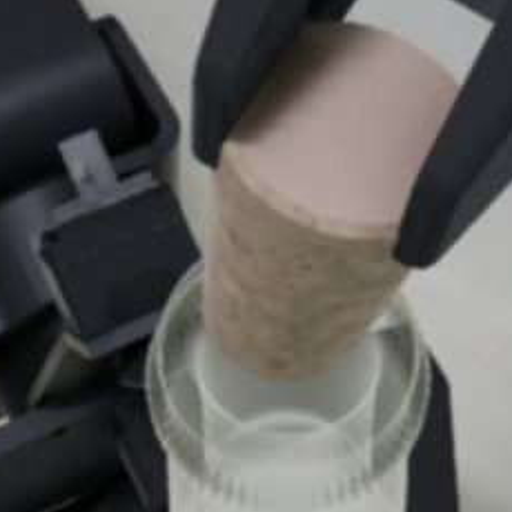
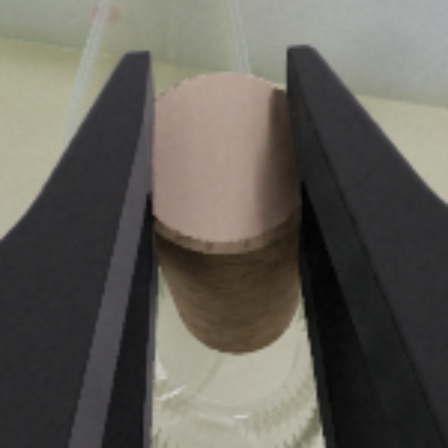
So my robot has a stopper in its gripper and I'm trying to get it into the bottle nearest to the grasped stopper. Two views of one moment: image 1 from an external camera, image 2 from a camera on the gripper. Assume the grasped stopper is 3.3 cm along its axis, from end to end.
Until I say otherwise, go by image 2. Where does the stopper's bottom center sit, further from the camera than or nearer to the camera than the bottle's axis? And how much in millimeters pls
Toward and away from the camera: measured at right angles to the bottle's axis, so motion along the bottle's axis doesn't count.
0.5 mm further

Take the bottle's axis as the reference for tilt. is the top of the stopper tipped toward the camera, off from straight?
yes

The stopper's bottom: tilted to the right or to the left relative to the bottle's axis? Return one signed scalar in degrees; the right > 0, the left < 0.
6.7

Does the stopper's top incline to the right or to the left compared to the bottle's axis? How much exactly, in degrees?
6.7 deg left

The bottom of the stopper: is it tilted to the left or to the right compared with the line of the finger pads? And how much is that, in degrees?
2.5 deg right
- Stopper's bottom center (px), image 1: [281, 313]
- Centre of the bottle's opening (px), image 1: [288, 336]
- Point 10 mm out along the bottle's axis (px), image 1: [289, 292]
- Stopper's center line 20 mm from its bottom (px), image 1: [321, 206]
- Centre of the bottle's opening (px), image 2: [229, 317]
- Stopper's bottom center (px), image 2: [236, 291]
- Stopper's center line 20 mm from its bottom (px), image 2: [229, 213]
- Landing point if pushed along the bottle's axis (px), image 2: [233, 314]
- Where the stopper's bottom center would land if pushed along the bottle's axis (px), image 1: [281, 336]

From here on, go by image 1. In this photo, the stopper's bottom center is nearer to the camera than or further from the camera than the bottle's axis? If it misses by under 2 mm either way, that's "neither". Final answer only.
neither

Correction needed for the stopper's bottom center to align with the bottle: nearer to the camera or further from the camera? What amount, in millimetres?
0.1 mm further
